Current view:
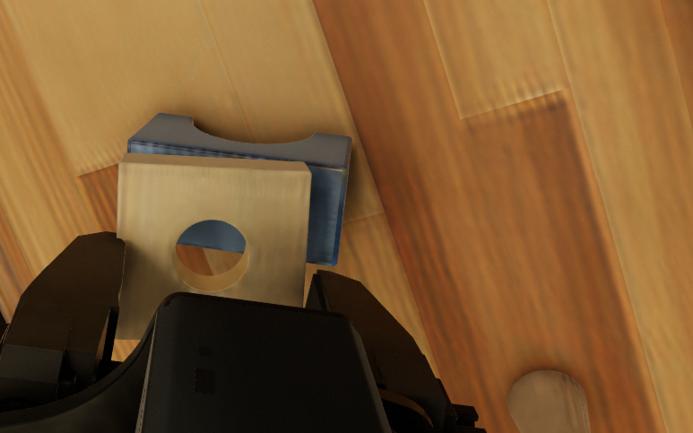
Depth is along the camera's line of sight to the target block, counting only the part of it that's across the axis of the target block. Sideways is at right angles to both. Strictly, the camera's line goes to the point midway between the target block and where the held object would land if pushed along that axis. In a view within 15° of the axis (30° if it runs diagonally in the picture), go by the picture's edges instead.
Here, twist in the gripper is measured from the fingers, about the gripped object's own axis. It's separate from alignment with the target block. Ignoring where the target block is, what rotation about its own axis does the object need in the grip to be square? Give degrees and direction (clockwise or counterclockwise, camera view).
7° clockwise
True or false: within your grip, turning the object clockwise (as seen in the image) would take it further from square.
False
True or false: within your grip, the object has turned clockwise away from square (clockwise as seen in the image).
False
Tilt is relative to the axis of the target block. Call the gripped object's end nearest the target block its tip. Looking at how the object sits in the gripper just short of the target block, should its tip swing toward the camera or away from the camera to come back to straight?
Its tip should swing 12° toward the camera.
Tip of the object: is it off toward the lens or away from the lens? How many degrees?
Away from the lens, 12°
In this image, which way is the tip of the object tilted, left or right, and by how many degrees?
Left, 10 degrees
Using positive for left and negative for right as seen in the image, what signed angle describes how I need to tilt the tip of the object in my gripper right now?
-10°
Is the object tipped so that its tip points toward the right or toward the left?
Its tip points toward the left.
